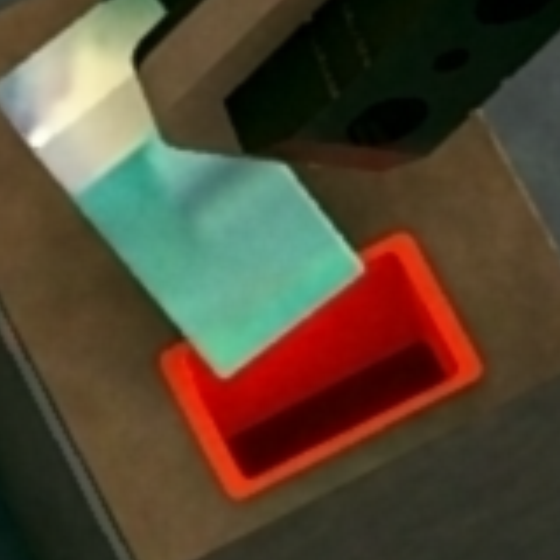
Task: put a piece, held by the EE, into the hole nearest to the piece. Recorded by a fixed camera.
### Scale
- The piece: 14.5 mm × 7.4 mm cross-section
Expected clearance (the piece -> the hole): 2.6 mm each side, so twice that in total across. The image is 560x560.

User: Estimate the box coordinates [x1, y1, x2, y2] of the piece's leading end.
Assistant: [177, 210, 368, 382]
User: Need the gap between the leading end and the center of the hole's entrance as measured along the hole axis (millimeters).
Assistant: 7.8 mm
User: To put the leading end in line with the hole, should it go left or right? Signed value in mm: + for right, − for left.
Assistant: 1.6
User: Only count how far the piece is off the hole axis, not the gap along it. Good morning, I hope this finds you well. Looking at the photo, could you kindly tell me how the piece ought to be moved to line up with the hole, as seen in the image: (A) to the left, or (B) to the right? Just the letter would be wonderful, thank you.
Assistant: B
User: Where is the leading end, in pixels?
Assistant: [272, 296]
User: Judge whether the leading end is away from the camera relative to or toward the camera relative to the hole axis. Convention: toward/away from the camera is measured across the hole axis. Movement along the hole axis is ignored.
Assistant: away
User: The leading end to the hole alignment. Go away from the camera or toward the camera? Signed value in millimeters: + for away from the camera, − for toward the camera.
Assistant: -3.6
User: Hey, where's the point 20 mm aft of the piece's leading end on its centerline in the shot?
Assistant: [185, 187]
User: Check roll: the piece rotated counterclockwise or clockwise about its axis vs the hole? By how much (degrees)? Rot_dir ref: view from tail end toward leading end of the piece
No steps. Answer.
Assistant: counterclockwise, 8°
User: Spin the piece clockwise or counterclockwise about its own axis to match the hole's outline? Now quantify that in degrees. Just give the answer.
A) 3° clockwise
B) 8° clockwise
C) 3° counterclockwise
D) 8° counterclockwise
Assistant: B
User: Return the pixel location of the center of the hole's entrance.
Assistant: [320, 364]
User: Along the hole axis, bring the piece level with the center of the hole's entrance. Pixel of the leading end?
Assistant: [287, 334]
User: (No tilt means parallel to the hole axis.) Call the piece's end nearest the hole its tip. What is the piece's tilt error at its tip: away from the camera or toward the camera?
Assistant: The tip is off by 7° toward the camera.
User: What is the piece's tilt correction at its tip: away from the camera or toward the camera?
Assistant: The tip needs 7° away from the camera.
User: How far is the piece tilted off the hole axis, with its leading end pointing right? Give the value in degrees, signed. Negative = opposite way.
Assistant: 10
